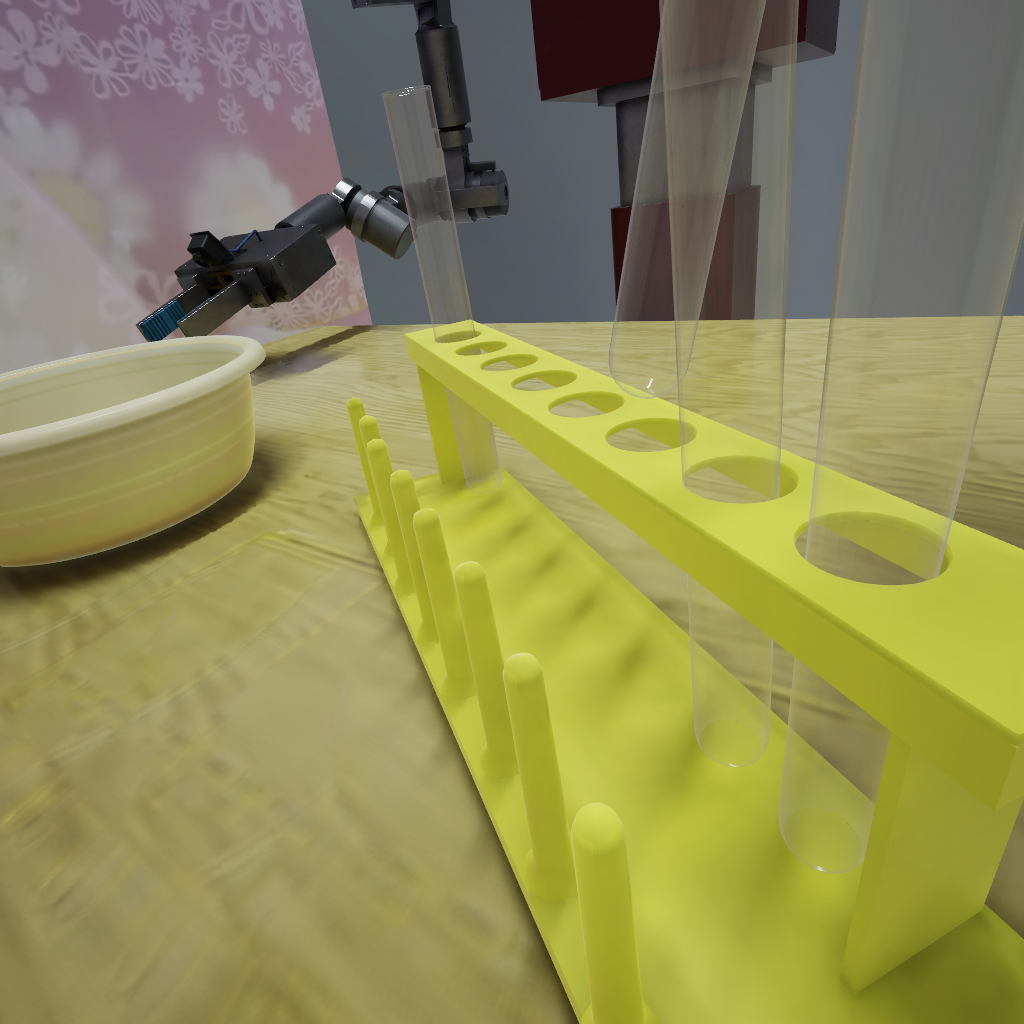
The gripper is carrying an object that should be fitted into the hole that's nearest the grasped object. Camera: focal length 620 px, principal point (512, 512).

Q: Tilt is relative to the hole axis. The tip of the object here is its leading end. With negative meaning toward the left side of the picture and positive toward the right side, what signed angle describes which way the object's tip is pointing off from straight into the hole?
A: -12°
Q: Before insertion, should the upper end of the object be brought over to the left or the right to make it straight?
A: left
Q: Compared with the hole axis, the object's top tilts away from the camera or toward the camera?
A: Away
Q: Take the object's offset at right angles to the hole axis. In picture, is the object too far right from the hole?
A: No
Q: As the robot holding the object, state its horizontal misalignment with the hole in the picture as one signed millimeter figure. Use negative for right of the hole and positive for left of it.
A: +1.7 mm
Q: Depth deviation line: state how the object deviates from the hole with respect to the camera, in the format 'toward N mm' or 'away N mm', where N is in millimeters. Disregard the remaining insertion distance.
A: toward 1.5 mm
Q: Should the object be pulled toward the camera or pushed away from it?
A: pushed
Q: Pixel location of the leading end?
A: (641, 397)
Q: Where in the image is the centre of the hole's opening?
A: (650, 433)
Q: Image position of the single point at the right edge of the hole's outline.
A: (696, 431)
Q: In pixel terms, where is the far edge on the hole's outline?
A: (649, 418)
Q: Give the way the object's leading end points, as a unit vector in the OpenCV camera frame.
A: [-0.10, 0.91, 0.41]
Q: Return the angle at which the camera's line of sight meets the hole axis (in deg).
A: 68°
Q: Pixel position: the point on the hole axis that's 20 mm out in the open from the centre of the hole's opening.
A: (647, 353)
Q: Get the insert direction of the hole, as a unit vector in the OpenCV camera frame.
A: [0.14, 0.87, 0.47]
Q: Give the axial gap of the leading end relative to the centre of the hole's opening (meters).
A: 0.0100 m
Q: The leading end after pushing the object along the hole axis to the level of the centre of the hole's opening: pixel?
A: (643, 436)
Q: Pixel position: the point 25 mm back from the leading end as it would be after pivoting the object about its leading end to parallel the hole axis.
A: (637, 287)
